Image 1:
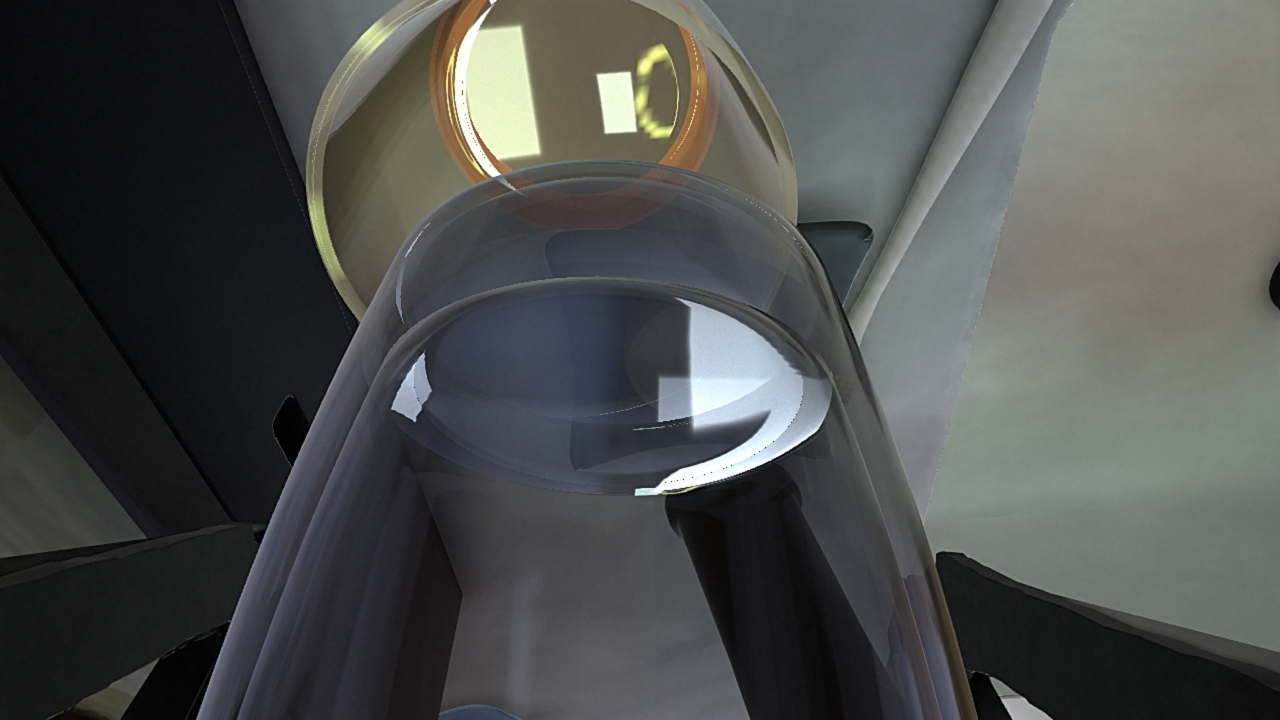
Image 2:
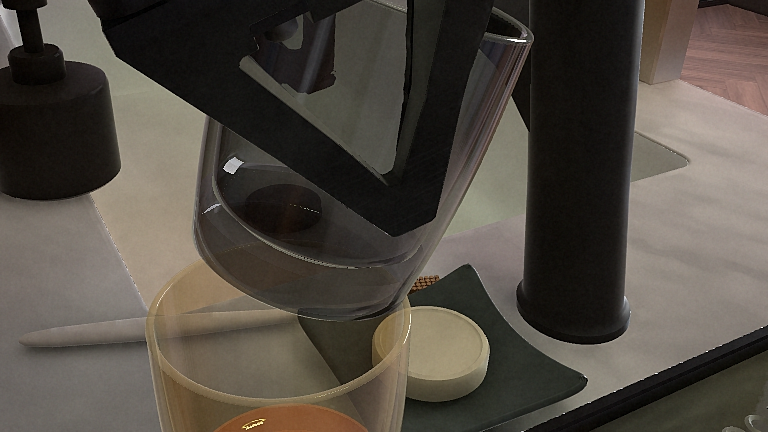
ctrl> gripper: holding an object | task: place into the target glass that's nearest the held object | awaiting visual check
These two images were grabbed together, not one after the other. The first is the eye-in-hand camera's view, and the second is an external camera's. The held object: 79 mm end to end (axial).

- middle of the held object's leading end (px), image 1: [612, 325]
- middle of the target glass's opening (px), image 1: [557, 239]
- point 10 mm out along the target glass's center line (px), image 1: [553, 273]
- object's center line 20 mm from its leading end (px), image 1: [608, 448]
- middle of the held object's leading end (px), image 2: [301, 257]
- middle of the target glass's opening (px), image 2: [280, 309]
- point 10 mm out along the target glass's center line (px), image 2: [279, 279]
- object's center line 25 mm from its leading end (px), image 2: [328, 179]
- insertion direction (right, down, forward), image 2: [-0.04, 0.86, 0.51]
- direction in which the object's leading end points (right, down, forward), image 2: [-0.33, 0.86, 0.40]
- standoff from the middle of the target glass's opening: 9.7 mm
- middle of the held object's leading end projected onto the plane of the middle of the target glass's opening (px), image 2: [301, 285]
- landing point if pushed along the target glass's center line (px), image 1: [612, 290]
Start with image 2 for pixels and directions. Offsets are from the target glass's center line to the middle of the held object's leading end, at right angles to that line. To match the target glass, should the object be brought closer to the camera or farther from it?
Closer
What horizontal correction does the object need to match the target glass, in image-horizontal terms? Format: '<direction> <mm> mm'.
left 6.0 mm
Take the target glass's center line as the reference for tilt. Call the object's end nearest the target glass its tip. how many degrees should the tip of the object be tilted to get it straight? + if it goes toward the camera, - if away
-4°
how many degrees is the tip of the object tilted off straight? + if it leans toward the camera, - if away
+4°
